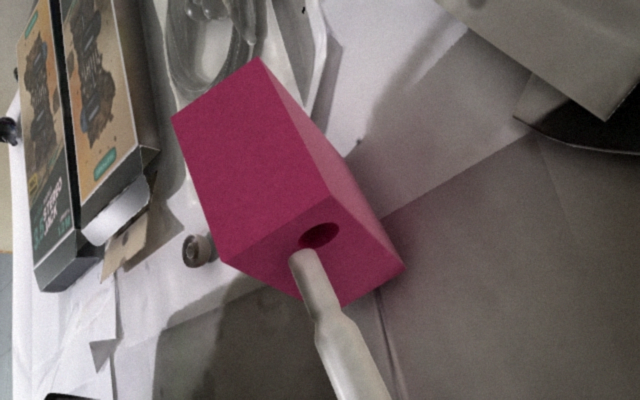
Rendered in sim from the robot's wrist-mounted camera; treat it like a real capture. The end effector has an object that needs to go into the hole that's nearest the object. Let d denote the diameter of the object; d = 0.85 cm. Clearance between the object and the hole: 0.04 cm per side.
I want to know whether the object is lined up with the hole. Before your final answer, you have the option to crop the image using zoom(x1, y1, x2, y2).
zoom(190, 180, 410, 400)
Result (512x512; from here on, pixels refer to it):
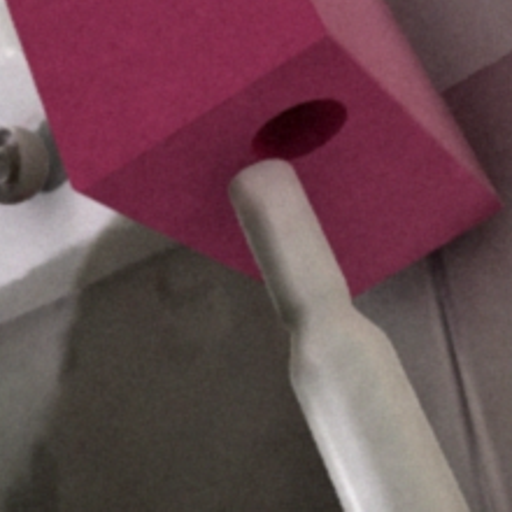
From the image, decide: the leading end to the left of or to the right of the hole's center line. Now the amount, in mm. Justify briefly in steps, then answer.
Leading end at [258, 176], hole at [299, 131]
Gap along the axis ≈ 2.5 mm
Pushed straight in, it lands at [248, 154]
Its miss has a component of 55.8 px to the left
Scale that way ≈ 11.24 px/mm
Offset = 55.8 / 11.24 = 5.0 mm
So: left, 5.0 mm
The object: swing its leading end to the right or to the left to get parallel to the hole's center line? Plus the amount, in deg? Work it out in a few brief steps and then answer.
Leading end at [258, 176]
20 mm back along its center line: [349, 382]
If it were straight, that would be at [351, 382]
The difference has a component of 1.5 px to the left
At about 12.63 px/mm, that's 1.5 / 12.63 = 0.1 mm
Its rear end leans asin(0.1 / 20) = 0° that way
So: 0 deg
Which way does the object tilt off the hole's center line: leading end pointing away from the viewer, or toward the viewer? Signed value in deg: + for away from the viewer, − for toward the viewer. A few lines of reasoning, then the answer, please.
Leading end at [258, 176]
20 mm back along its center line: [349, 382]
If it were straight, that would be at [351, 382]
The difference has a component of 1.0 px toward the viewer
At about 3.7 px/mm, that's 1.0 / 3.7 = 0.3 mm
Its rear end leans asin(0.3 / 20) = 1° that way, so its leading end points away from the viewer
So: 1
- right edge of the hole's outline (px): [347, 108]
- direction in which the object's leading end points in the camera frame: [-0.38, -0.76, 0.53]
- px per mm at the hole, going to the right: 11.2
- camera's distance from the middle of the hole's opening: 11.1 cm
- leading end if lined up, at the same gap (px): [310, 153]
